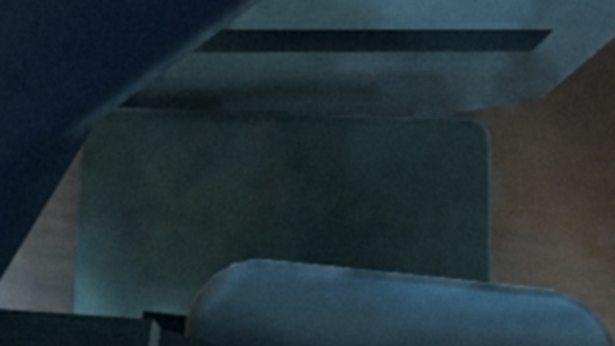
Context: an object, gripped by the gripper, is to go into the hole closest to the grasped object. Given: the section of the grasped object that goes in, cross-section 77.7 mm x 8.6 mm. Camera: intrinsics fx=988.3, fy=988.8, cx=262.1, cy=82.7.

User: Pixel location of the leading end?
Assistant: (285, 113)
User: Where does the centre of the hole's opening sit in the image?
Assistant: (329, 41)
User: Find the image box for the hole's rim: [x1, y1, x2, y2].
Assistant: [97, 29, 554, 53]
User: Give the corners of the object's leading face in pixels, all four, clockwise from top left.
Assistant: (88, 105), (484, 116), (475, 121), (96, 111)
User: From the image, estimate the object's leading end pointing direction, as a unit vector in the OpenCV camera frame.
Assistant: [0.03, -0.99, 0.16]
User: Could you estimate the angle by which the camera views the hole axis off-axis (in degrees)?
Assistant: 67
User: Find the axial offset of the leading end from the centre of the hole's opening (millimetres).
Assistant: 4.5
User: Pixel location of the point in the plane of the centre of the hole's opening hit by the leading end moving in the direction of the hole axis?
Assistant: (283, 91)
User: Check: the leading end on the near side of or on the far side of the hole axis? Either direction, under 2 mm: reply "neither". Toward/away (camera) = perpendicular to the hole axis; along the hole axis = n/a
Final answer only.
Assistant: far side
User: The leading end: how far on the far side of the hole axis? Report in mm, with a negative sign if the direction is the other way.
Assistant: +23.2
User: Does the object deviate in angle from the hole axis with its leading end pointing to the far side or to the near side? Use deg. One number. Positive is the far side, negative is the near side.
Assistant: -11
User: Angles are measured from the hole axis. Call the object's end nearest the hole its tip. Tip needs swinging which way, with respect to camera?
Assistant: Away from the camera.
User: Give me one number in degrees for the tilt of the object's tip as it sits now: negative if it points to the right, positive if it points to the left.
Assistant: -6°
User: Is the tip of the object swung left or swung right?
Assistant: It's swung right.
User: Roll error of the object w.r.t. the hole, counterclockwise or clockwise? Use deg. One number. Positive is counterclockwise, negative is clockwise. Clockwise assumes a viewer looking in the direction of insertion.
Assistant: +10
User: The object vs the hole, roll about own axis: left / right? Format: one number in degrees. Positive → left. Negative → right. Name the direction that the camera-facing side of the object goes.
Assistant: +10
